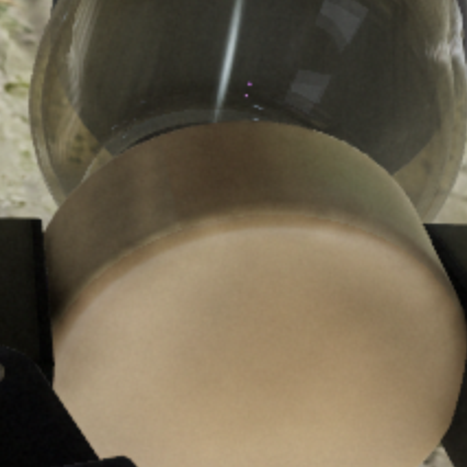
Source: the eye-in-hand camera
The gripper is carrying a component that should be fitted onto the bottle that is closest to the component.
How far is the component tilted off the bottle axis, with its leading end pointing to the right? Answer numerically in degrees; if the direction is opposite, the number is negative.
-14
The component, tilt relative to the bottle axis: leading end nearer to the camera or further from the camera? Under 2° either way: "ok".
further
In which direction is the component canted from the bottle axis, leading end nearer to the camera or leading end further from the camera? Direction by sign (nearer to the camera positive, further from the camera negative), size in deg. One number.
-4
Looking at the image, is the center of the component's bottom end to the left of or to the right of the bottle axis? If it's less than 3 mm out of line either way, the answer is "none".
none
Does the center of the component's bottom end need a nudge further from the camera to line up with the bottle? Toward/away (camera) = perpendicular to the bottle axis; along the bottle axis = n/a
yes
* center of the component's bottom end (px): (224,281)
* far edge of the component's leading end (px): (203,428)
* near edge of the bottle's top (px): (240,109)
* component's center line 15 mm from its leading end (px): (243,359)
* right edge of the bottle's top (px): (373,260)
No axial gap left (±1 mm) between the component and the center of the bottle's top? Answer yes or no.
no
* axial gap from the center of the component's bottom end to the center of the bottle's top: 13.8 mm
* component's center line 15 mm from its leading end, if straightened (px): (211,362)
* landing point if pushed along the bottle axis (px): (234,217)
